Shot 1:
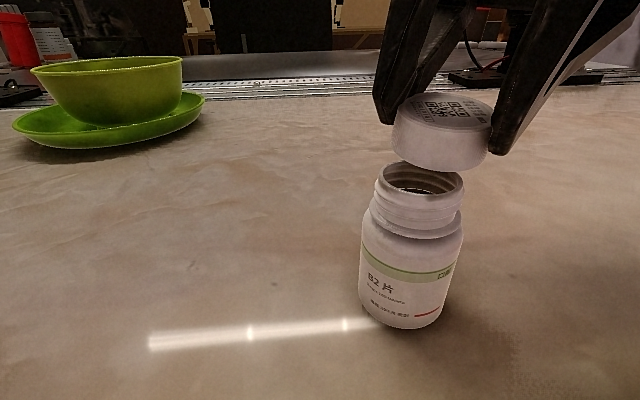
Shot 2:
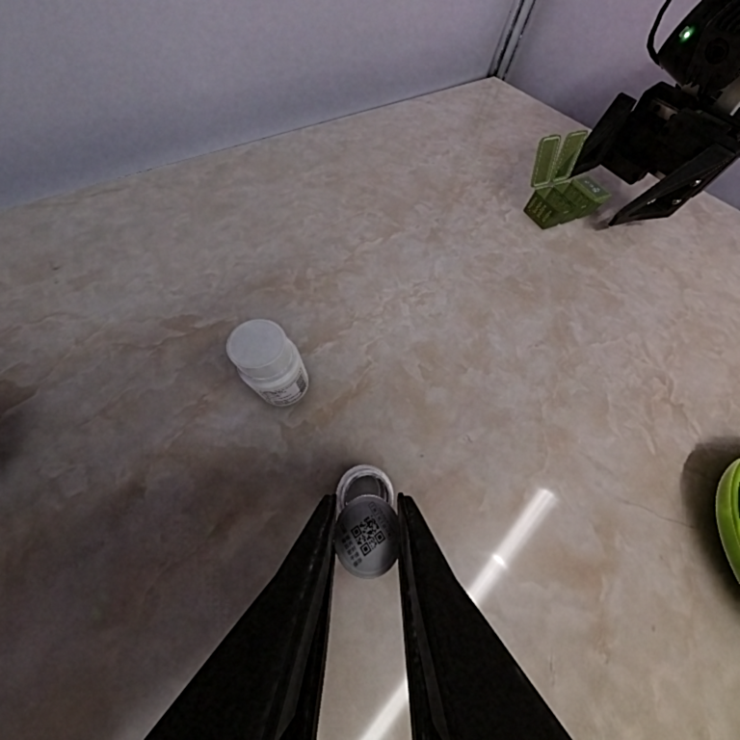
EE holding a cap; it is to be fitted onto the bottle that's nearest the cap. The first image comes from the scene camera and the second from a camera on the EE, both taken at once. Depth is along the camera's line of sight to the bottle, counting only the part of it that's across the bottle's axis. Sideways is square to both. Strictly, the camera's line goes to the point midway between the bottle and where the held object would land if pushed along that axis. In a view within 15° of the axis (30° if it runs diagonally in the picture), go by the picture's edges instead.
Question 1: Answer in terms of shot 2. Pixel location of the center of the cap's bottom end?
[368, 531]
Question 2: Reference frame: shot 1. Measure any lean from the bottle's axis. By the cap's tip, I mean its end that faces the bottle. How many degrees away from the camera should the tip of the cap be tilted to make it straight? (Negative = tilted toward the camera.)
-7.5°
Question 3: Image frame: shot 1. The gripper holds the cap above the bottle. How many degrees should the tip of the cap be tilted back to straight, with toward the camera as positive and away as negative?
+7.5°
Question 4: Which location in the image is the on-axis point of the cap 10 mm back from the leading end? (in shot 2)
[368, 534]
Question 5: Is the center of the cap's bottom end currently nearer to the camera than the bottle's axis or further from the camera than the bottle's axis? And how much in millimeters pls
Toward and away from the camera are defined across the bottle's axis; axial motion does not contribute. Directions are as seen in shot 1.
further, 11 mm
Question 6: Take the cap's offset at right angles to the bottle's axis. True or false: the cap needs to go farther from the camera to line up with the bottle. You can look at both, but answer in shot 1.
False
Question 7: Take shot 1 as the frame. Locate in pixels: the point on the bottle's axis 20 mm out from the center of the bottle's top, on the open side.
[432, 99]
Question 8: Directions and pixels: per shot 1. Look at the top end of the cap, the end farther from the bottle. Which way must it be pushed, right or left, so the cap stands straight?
Left
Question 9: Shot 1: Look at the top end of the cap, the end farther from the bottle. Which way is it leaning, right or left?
Right
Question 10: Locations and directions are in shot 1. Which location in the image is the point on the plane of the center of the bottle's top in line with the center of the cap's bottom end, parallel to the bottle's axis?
[432, 161]
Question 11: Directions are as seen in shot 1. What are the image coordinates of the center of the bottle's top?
[419, 175]
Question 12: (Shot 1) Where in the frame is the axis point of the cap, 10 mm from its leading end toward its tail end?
[445, 113]
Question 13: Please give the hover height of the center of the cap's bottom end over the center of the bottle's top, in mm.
5 mm
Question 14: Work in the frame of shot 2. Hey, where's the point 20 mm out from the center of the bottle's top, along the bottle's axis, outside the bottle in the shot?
[372, 504]
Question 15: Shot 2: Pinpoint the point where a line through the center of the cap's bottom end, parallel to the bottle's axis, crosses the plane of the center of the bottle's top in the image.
[367, 529]
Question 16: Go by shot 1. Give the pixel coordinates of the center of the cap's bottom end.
[435, 146]
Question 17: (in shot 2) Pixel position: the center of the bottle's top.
[368, 499]
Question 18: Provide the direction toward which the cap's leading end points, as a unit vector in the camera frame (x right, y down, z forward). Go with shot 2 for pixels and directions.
[0.00, 0.50, 0.87]
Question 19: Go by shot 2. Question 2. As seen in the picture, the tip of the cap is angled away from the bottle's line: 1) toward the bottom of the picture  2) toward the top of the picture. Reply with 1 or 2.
1
